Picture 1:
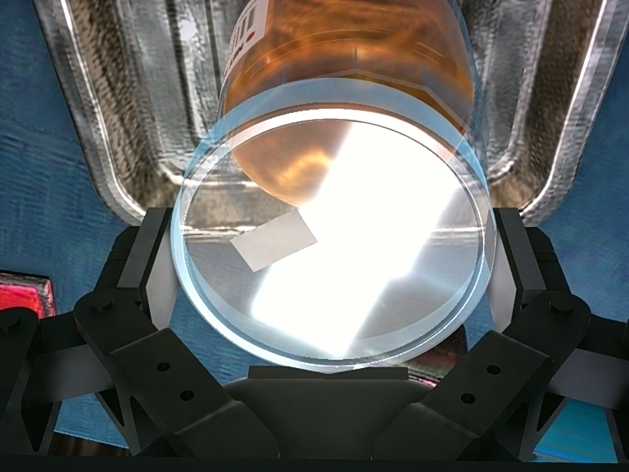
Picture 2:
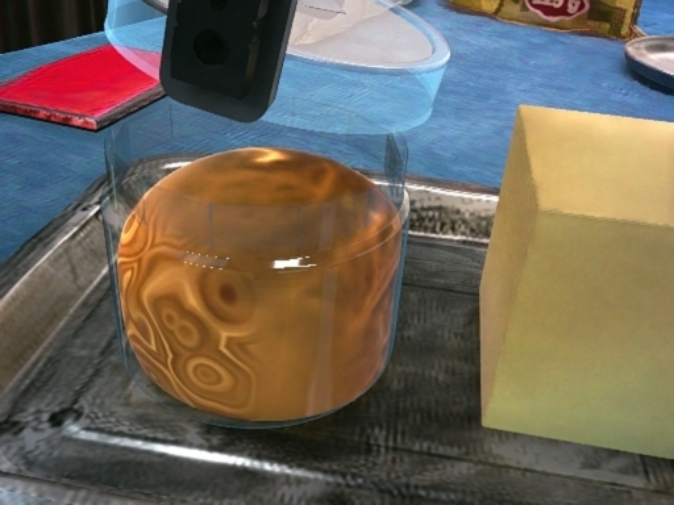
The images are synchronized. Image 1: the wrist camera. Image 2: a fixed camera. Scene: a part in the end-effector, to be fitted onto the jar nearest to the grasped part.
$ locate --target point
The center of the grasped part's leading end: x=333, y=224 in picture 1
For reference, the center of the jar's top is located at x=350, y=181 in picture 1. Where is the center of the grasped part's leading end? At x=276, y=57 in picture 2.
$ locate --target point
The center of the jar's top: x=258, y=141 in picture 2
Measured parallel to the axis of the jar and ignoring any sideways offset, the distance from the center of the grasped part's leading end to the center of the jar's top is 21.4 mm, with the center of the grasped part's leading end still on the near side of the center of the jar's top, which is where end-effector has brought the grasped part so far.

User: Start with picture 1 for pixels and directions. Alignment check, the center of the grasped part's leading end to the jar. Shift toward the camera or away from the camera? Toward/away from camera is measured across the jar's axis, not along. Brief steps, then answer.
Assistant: Picture 1: leading end at x=333, y=224, jar at x=350, y=181
Picture 2: leading end at x=276, y=57, jar at x=258, y=141
Let g be the gap along the axis, d the offset away from picture 1's camera, and s the offset to the right in picture 1
s ≈ -4.7 mm
In picture 1 it looks 11.6 mm out along the axis: 0.66 g + 0.75 d + 0.01 s = 11.6
In picture 2 it looks 4.4 mm across the axis (right is positive): -0.97 d - 0.25 s = 4.4
Solving: g = 21.4 mm, d = -3.3 mm
Answer: Away
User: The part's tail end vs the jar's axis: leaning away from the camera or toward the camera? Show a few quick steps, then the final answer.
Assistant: If it were straight, the part would be seen about 45° from end-on
It's seen about 33° from end-on
Its tail end leans 45 - 33 = 12° toward the camera, so its leading end points away from the camera
Answer: Toward
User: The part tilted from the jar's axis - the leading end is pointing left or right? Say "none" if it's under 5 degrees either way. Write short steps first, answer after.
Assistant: Leading end at x=333, y=224
10 mm back along its center line: x=332, y=245
If it were straight, that would be at x=332, y=251
The difference has a component of 0.5 px left
At about 3.84 px/mm, that's 0.5 / 3.84 = 0.1 mm
Its tail end leans asin(0.1 / 10) = 1° that way, so its leading end points right
Answer: none
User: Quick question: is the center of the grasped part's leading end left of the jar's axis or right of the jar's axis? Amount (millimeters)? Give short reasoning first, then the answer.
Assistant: Leading end at x=333, y=224, jar at x=350, y=181
Gap along the axis ≈ 21.4 mm
Pushed straight on, it lands at x=334, y=172
Its miss has a component of 16.2 px left
Scale that way ≈ 3.42 px/mm
Offset = 16.2 / 3.42 = 4.7 mm
Answer: Left, 4.7 mm
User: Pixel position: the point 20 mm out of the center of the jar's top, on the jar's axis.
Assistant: x=350, y=229
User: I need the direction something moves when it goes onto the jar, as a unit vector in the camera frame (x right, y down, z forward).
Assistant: [0.03, -0.72, 0.70]
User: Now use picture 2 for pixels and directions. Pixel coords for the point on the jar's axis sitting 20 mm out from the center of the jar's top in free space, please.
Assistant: x=259, y=66
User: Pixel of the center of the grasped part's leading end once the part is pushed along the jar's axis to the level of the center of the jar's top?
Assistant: x=275, y=136
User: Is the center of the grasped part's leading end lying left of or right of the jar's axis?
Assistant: Right
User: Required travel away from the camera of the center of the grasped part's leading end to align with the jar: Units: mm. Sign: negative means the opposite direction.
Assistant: -3.8
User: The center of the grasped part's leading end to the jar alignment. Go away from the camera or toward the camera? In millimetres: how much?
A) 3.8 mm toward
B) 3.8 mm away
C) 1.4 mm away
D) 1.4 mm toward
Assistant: A
